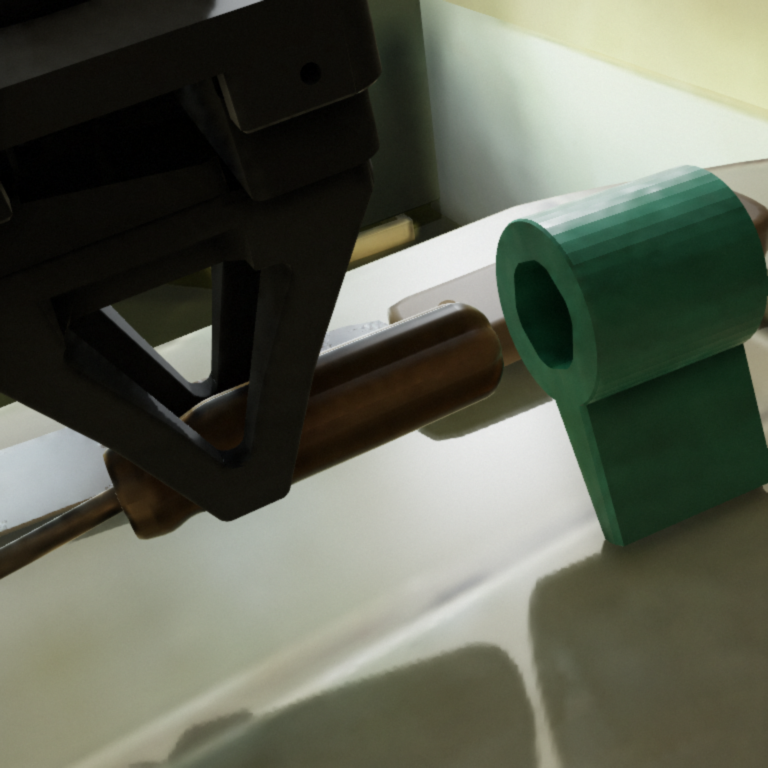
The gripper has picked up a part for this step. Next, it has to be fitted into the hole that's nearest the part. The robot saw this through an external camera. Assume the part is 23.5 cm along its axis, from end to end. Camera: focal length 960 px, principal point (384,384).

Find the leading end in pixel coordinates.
(493,336)
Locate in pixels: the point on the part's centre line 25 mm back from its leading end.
(389,384)
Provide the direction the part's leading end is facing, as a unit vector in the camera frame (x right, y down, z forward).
[0.89, -0.41, 0.19]
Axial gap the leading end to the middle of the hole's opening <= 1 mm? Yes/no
No
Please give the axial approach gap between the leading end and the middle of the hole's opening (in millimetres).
10.5
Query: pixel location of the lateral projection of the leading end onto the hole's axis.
(499,331)
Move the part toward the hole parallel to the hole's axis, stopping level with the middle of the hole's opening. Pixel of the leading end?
(535,321)
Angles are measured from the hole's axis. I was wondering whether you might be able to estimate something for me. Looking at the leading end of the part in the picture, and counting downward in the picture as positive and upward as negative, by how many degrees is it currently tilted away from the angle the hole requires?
-5°
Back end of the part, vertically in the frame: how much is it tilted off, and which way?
5°, down
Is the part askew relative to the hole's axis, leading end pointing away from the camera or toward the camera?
Toward
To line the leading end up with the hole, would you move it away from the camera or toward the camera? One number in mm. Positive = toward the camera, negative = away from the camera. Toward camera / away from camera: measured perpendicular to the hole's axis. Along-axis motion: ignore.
+4.5
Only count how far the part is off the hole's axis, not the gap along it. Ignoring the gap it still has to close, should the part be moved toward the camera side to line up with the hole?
Yes
